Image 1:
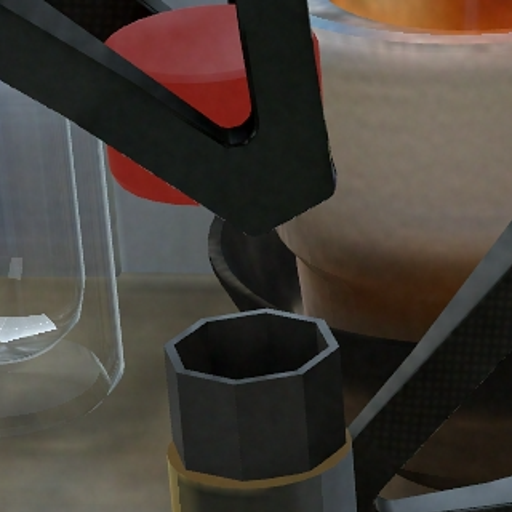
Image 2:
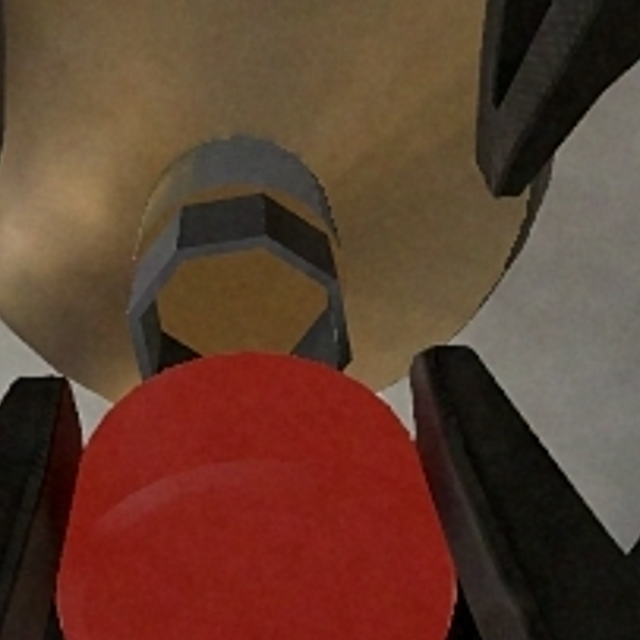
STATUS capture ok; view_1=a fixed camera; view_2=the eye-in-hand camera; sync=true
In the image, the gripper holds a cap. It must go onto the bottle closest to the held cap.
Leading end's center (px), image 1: (218, 166)
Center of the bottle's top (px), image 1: (250, 345)
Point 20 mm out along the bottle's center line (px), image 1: (240, 222)
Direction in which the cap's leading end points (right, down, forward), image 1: [0.08, 0.90, 0.42]
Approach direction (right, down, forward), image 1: [0.07, 0.91, 0.42]
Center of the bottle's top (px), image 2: (240, 339)
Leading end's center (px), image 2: (249, 491)
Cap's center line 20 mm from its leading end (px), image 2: (258, 621)
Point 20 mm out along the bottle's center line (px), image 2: (243, 422)
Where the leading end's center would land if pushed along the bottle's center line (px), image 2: (244, 358)
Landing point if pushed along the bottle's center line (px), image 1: (234, 348)

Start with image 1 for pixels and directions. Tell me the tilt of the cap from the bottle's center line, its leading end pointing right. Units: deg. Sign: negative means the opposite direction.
0

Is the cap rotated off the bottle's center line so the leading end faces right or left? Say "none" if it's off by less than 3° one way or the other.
none

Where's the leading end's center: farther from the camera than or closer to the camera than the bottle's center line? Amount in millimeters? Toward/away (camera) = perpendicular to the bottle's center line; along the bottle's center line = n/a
Closer, 0.4 mm

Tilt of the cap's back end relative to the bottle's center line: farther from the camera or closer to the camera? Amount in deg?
Closer, 1°
